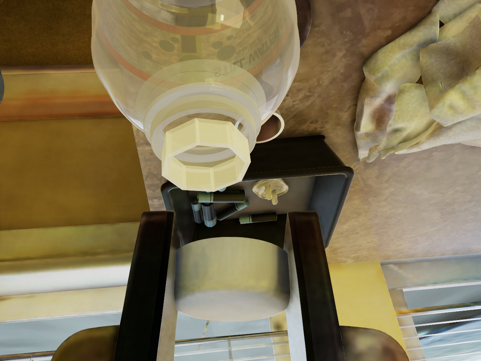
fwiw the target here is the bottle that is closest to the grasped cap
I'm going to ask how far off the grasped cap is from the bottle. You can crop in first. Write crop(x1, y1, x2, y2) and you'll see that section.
crop(110, 100, 350, 340)
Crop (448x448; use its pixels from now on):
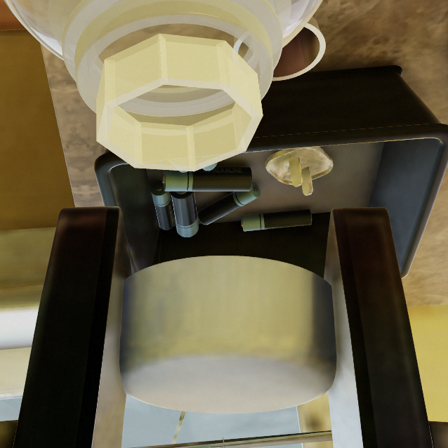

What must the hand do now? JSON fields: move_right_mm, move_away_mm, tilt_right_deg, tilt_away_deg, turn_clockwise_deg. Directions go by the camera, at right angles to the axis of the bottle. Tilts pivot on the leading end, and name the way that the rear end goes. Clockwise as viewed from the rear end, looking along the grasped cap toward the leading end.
{"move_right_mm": -4.2, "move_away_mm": -5.4, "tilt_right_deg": 5, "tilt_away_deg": -1, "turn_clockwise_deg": 0}

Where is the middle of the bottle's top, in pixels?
(179, 128)

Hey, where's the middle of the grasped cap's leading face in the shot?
(225, 301)

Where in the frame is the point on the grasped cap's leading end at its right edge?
(336, 301)

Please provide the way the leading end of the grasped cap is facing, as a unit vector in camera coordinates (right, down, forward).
[0.00, -0.84, 0.54]

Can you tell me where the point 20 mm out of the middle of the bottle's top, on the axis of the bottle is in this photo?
(188, 261)

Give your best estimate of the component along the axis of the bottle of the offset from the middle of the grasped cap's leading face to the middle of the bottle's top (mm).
23.4 mm
